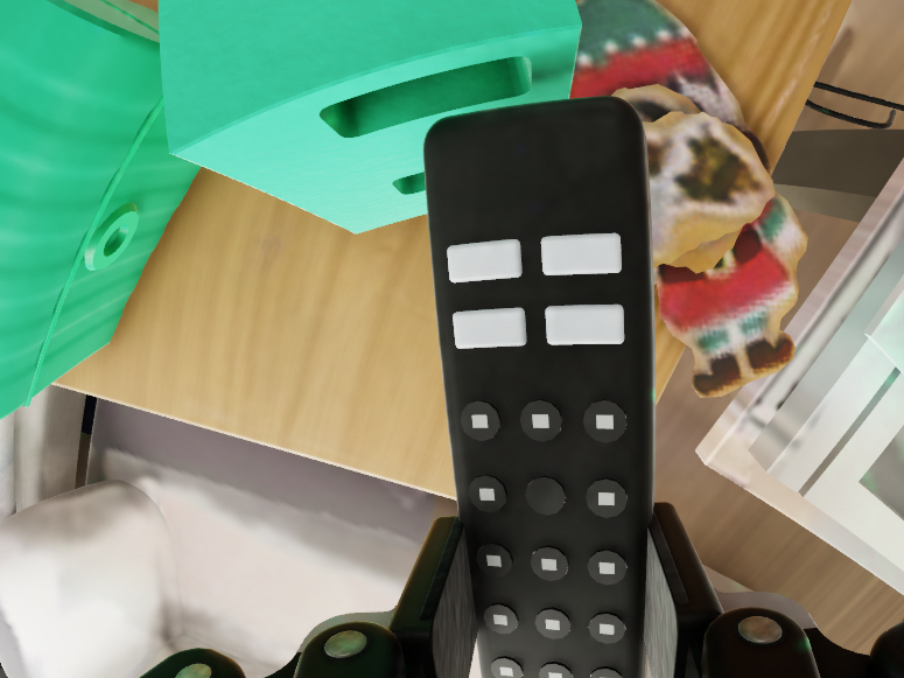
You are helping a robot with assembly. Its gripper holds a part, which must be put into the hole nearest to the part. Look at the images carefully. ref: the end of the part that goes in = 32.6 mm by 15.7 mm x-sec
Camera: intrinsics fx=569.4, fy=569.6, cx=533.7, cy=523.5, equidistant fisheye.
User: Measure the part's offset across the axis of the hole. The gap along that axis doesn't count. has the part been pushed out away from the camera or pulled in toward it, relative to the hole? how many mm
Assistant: pulled in toward the camera, 3.1 mm
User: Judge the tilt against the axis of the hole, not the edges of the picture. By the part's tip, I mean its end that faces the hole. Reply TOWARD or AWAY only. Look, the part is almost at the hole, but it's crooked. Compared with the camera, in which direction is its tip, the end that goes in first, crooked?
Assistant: TOWARD
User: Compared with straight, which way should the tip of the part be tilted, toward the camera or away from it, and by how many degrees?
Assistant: Away from the camera, 5°
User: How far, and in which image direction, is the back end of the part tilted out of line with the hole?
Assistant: 8° to the left
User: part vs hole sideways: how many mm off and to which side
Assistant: 15.4 mm, right
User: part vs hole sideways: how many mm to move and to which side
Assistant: 15.4 mm, left
